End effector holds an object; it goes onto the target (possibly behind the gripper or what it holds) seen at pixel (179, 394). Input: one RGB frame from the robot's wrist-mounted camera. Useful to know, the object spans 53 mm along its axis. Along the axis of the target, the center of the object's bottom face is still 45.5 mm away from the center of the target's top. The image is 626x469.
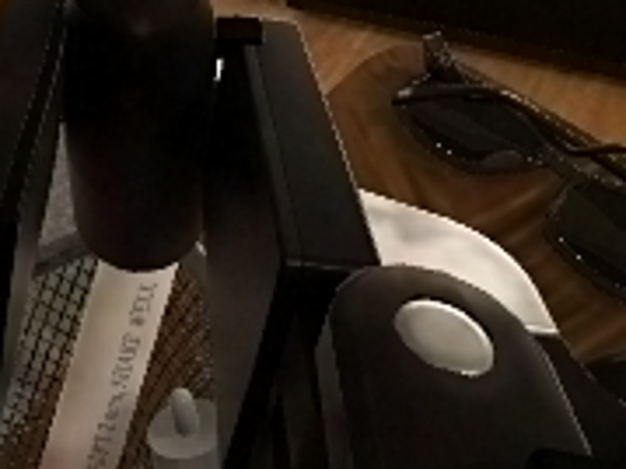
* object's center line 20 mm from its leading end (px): (139, 137)

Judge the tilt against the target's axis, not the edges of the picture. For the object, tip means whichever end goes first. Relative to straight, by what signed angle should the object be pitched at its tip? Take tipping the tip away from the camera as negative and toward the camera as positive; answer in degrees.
+24°

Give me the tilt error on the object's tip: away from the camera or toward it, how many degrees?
Away from the camera, 24°

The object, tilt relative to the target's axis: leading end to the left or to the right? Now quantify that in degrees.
left, 6°

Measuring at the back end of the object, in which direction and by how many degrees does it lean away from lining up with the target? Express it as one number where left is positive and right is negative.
-6°
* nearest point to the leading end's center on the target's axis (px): (121, 198)
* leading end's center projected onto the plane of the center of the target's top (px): (195, 404)
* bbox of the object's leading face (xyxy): [73, 146, 207, 273]
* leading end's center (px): (140, 206)

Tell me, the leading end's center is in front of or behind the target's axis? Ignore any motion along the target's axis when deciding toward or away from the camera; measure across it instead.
in front

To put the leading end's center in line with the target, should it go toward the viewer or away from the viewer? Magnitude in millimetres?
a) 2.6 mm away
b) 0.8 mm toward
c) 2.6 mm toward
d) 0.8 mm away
a
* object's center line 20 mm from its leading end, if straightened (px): (107, 92)
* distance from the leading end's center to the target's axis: 3.4 mm
